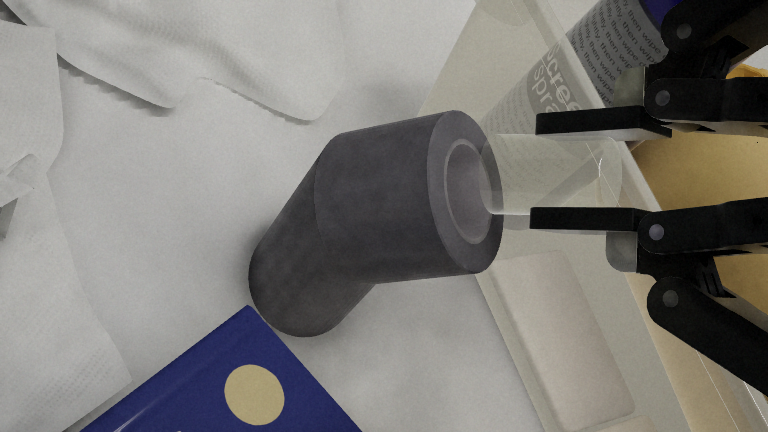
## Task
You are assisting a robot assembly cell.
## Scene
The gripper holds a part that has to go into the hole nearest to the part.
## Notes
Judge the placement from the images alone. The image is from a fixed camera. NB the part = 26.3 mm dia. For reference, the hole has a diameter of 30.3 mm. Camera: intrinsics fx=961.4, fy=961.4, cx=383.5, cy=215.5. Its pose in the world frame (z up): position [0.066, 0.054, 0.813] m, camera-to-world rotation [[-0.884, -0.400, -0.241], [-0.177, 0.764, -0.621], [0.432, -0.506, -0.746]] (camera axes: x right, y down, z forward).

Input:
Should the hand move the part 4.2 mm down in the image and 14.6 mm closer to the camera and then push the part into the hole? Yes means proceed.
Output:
No. Tilt the part's back end 9° up in the image, pivoting on its leading end. Then make that move, and push it straight in.

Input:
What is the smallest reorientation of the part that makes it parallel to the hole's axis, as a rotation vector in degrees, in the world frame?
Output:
[6, 6, 3]

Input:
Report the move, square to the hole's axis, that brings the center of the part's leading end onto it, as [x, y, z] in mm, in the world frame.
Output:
[6.7, 13.1, 3.6]

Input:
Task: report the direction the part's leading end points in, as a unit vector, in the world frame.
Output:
[0.65, -0.19, -0.74]

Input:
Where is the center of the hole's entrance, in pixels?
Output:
(469, 191)

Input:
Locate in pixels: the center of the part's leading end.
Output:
(495, 174)

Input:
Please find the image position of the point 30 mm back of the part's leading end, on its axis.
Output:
(583, 174)

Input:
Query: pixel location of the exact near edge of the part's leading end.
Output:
(478, 176)

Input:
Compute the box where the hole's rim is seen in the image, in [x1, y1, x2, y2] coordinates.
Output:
[446, 144, 490, 238]

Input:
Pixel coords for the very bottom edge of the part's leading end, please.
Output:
(495, 214)

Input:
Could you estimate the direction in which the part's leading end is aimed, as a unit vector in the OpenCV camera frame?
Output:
[-0.86, -0.03, 0.51]

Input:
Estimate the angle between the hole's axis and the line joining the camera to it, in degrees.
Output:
64°

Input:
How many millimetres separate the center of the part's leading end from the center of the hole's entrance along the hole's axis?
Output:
3.4 mm

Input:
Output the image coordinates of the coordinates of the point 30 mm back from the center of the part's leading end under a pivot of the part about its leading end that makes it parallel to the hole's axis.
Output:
(582, 159)

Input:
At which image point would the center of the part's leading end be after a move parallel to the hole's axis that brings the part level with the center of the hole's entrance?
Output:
(486, 175)

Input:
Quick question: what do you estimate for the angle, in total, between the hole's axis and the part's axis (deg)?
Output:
9°
